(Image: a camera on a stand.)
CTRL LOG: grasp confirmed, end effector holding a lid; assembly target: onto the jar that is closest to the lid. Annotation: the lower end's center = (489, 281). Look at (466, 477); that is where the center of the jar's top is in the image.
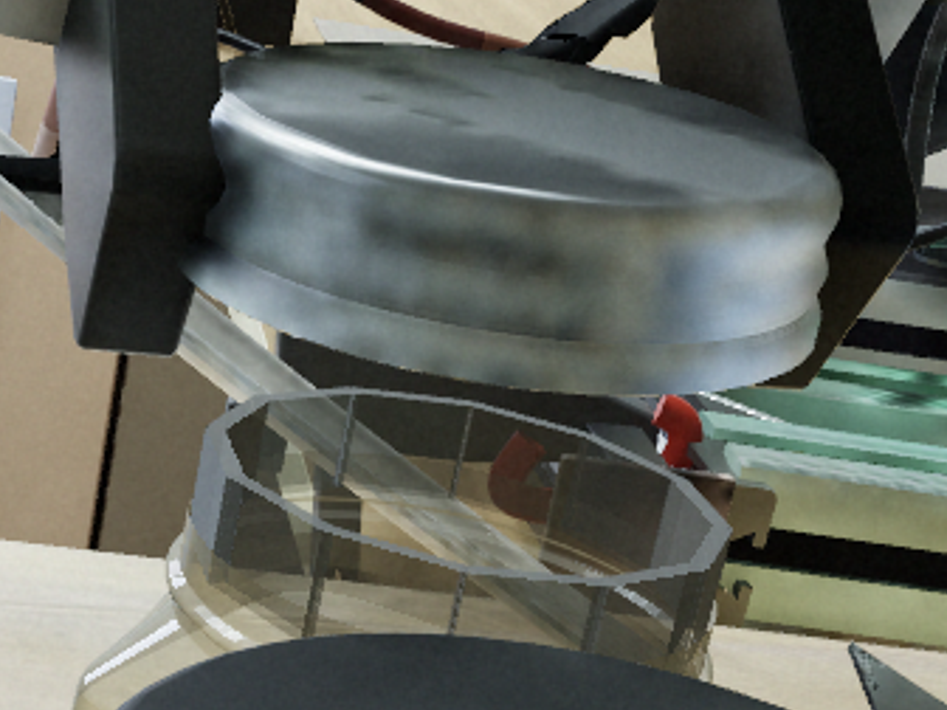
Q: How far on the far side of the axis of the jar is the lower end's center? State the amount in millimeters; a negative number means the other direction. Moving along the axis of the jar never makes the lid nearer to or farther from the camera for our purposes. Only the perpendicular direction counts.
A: -4
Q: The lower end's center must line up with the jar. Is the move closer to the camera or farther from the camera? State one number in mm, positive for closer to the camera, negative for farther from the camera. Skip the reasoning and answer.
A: -4
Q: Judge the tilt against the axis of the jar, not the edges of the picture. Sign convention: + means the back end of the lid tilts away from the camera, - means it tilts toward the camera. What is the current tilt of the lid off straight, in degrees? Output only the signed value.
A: -2.8
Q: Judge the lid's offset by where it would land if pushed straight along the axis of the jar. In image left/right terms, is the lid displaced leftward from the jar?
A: Yes
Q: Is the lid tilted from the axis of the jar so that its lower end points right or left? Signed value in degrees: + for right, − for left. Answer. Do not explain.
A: 2.4
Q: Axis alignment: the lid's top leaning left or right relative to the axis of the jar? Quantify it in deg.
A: 2.4° left
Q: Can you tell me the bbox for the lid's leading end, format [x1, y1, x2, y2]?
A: [167, 188, 815, 398]
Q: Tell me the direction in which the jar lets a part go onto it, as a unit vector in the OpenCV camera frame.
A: [-0.17, 0.93, 0.34]
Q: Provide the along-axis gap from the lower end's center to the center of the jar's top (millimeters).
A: 15
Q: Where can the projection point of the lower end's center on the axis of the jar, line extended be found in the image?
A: (510, 271)
